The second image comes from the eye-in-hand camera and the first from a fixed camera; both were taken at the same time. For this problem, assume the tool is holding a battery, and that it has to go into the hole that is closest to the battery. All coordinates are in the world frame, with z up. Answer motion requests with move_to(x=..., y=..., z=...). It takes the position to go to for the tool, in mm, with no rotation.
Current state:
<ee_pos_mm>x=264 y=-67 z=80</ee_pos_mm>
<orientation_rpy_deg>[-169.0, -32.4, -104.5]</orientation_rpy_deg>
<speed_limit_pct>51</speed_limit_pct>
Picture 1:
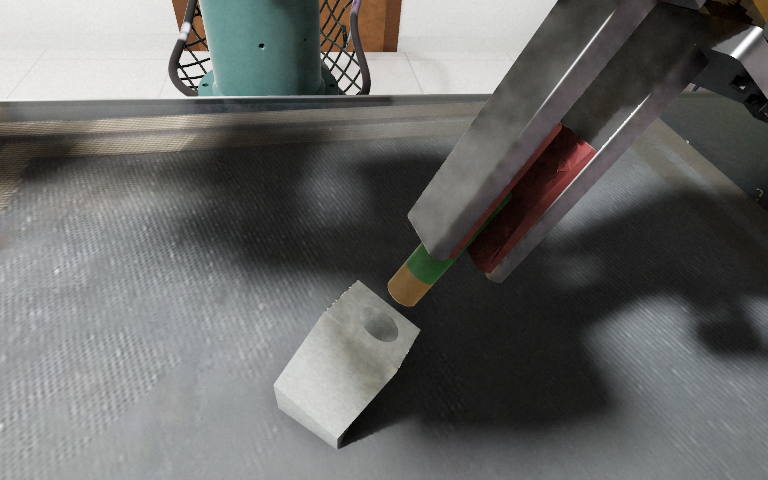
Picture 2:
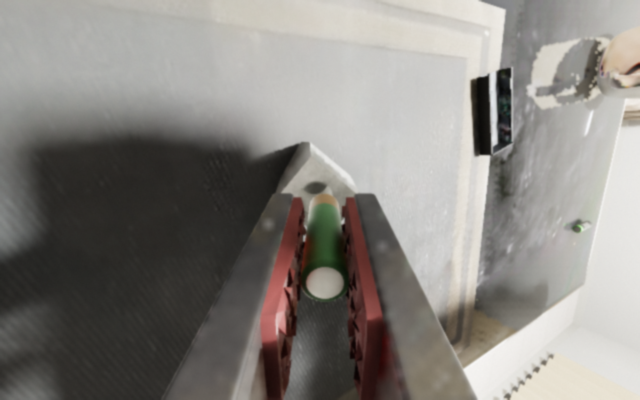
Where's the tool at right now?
x=264 y=-67 z=80
